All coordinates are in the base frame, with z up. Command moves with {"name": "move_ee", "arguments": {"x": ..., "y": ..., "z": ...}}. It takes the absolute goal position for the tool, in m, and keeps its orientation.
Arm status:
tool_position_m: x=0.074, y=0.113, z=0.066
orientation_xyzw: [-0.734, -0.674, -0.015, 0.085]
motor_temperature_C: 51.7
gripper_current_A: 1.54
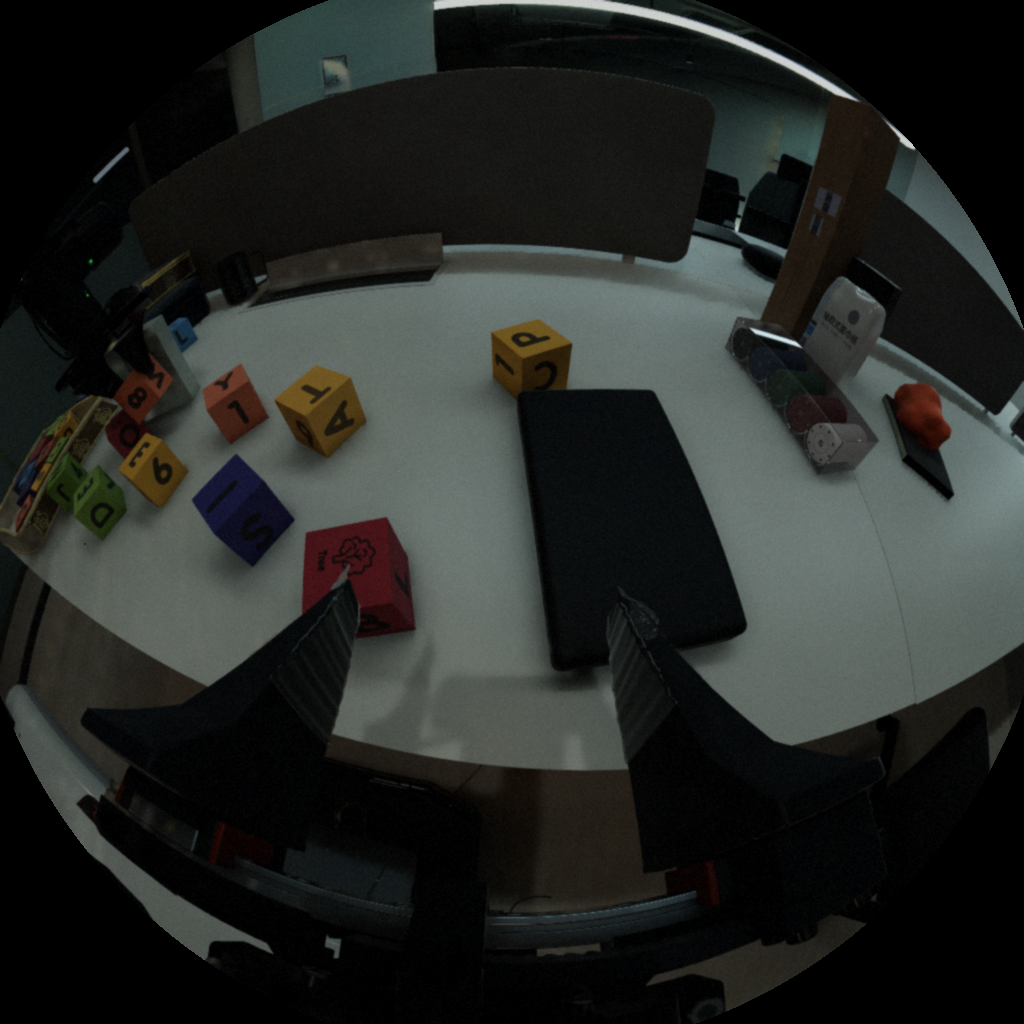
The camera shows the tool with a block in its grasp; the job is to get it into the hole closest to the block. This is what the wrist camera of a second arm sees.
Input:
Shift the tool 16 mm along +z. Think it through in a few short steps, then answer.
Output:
Now at x=0.074, y=0.113, z=0.066
Move by x=0.000, y=0.000, z=0.016
x: 0.074 + 0.000 = 0.074
y: 0.113 + 0.000 = 0.113
z: 0.066 + 0.016 = 0.082
Answer: {"name": "move_ee", "arguments": {"x": 0.074, "y": 0.113, "z": 0.082}}

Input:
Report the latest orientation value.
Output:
[-0.734, -0.674, -0.015, 0.085]
